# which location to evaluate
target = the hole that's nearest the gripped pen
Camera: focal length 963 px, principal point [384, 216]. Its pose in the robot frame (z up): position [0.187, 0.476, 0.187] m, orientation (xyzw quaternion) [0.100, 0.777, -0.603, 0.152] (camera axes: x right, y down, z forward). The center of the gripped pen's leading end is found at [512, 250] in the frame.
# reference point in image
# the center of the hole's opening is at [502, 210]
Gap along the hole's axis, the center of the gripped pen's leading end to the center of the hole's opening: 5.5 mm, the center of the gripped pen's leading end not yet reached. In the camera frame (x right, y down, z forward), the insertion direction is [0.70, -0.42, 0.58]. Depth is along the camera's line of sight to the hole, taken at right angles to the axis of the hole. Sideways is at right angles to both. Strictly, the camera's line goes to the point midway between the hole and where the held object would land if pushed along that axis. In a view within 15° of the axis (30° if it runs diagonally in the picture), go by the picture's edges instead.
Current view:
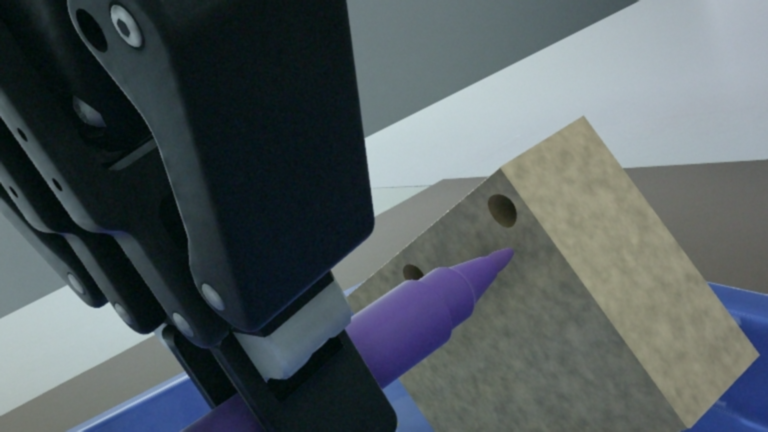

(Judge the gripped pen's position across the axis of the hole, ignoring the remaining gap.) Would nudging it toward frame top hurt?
No
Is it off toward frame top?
No
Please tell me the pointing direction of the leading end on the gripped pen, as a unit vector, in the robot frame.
[-0.77, -0.64, 0.03]
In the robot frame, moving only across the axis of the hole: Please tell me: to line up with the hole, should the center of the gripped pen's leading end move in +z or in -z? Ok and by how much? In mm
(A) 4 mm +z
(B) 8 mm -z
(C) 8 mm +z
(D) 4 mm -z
C
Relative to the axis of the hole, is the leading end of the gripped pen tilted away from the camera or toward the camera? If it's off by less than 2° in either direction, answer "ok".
Toward
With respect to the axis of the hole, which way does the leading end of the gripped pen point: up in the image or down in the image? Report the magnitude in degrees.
0°
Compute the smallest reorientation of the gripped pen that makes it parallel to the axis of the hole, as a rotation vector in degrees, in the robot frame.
[1, -1, 4]
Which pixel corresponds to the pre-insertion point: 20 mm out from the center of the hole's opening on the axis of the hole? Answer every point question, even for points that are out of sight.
[445, 248]
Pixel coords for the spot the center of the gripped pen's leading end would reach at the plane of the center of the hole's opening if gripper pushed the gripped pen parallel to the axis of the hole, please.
[527, 239]
